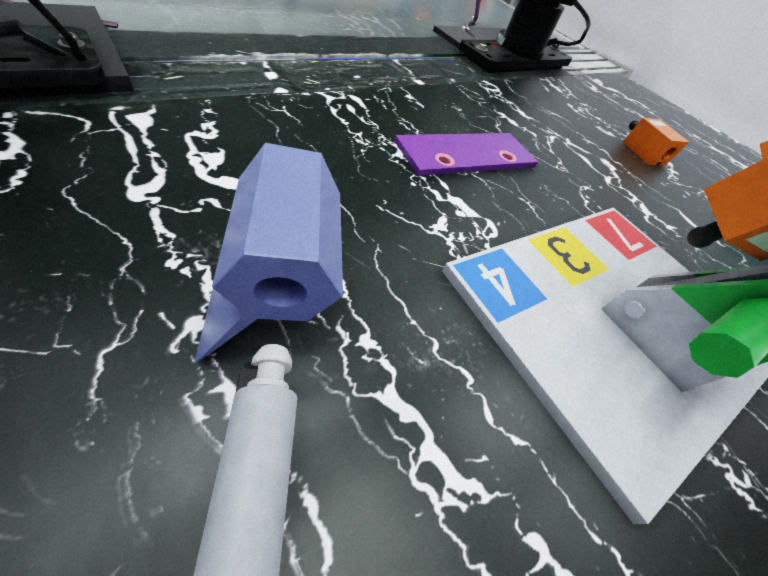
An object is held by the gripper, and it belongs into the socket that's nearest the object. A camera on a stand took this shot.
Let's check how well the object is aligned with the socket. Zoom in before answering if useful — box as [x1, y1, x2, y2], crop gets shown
[90, 120, 520, 550]
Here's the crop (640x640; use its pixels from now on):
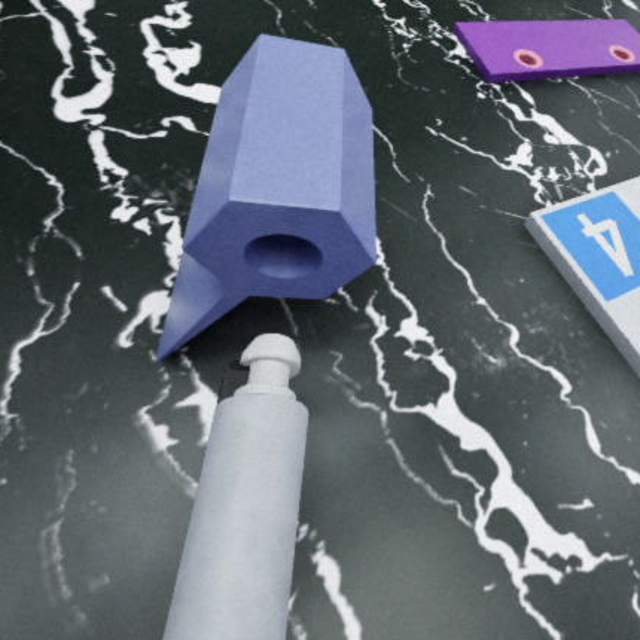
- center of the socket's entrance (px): (283, 257)
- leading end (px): (274, 342)
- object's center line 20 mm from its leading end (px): (257, 445)
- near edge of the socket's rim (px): (286, 234)
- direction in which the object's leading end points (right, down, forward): [-0.07, -0.76, 0.64]
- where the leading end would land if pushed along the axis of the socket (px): (282, 262)
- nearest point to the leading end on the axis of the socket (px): (275, 338)
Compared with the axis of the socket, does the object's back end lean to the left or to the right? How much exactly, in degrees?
left, 3.0 degrees
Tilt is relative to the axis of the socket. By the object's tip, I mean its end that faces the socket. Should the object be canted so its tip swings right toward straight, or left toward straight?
Left
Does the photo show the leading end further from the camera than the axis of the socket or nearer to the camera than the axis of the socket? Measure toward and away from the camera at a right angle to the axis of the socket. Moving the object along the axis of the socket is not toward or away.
further
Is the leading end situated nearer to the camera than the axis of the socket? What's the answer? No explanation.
no
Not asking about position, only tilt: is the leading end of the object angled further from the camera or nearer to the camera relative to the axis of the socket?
further
